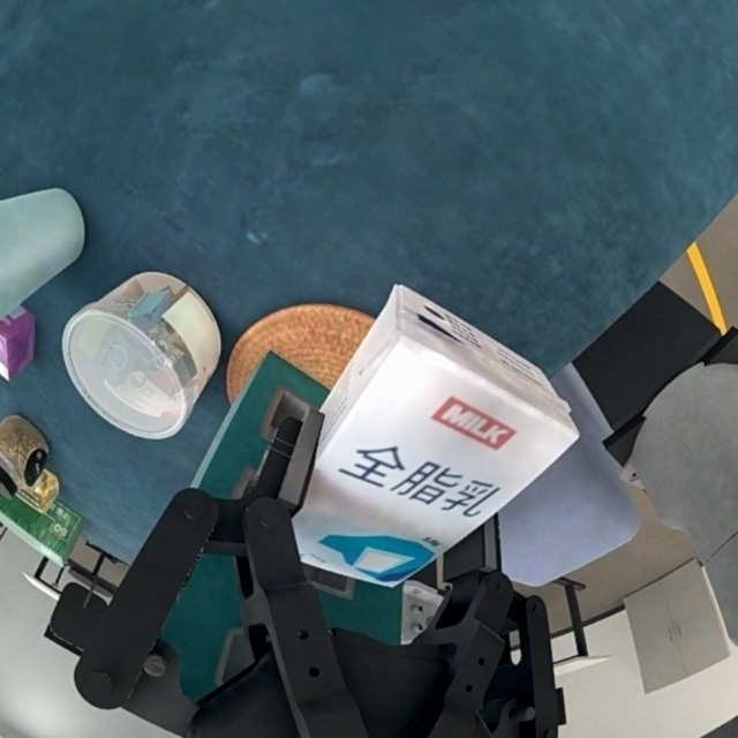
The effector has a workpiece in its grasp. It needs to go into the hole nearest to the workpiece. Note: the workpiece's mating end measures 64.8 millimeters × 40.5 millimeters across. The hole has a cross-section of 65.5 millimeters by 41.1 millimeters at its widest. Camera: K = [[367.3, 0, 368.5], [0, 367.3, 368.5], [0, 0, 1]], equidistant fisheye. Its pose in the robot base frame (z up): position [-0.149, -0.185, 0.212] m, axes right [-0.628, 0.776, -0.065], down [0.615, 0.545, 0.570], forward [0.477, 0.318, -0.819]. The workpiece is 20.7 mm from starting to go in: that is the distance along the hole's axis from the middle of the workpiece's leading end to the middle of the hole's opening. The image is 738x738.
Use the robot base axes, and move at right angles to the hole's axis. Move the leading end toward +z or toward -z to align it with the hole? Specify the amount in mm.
-z, 3.0 mm
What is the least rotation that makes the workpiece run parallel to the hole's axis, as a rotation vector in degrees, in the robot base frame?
[0, 4, -10]
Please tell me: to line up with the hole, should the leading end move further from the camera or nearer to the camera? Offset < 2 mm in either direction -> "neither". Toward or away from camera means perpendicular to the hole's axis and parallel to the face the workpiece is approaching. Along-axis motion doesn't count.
Nearer
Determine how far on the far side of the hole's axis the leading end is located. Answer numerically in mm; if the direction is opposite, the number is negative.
3.2
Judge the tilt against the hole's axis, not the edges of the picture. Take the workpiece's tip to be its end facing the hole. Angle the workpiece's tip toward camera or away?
toward
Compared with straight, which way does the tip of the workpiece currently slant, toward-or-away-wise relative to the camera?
Away from the camera
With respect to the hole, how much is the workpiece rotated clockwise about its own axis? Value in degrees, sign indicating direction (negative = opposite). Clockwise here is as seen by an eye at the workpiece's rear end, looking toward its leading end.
0.8
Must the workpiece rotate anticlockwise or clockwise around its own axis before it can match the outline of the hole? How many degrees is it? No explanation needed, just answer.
Anticlockwise, 0.8 degrees
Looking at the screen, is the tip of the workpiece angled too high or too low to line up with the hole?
Too low
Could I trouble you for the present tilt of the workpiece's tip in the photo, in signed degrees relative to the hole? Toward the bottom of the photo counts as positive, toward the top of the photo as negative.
+10.0°
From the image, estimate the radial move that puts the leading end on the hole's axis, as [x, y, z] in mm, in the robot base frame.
[0.0, -8.4, -3.0]
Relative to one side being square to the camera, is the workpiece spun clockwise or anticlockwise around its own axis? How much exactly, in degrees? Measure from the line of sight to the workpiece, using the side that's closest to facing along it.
Anticlockwise, 29.0 degrees
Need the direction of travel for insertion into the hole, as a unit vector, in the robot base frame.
[1.00, 0.00, 0.00]
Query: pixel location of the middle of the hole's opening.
(297, 535)
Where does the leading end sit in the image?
(334, 533)
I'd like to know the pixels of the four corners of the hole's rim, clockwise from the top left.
(250, 472), (354, 526), (346, 593), (224, 542)
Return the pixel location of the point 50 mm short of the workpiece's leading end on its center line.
(392, 472)
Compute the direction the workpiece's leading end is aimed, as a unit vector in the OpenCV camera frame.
[-0.49, 0.74, 0.47]
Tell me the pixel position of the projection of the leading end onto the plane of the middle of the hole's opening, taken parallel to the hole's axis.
(310, 546)
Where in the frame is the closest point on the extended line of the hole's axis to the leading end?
(319, 521)
